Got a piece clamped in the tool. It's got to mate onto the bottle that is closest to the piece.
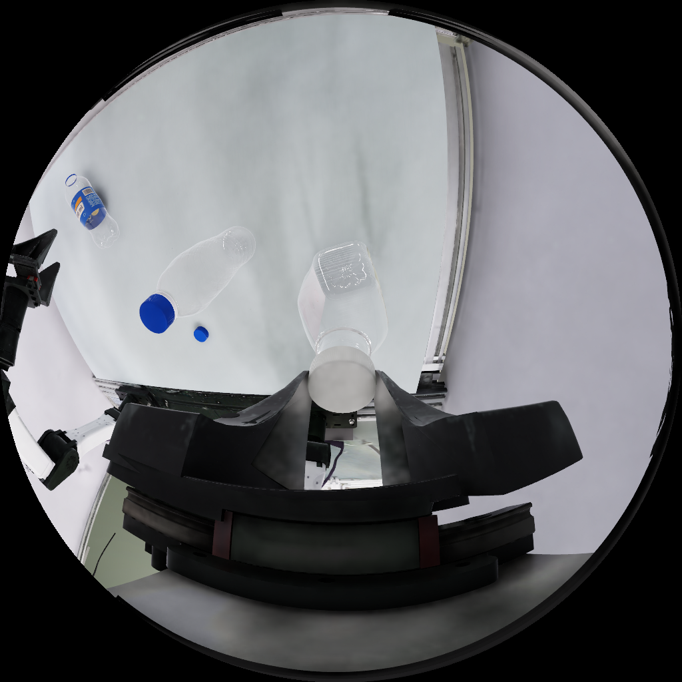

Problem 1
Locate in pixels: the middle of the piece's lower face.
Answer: [342, 374]
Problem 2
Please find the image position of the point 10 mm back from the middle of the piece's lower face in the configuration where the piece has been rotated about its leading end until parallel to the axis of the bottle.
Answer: [342, 385]
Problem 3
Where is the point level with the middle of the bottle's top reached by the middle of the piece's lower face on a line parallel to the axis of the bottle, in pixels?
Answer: [342, 361]
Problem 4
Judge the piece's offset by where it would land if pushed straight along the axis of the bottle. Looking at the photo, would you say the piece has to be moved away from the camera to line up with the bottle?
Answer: Yes
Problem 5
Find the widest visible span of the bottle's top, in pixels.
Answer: 52
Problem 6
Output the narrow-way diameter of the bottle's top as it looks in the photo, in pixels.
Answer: 39
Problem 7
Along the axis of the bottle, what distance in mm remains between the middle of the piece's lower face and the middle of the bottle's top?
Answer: 13 mm
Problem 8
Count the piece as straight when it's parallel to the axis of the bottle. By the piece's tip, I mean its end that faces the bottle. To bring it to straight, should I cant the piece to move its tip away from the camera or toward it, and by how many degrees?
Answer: Tip toward the camera, 7°
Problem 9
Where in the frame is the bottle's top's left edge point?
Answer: [316, 365]
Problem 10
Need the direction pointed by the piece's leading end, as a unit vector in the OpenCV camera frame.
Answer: [0.02, -0.48, 0.88]
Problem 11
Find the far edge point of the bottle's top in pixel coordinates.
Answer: [342, 384]
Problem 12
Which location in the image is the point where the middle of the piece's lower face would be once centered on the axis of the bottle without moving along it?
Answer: [342, 379]
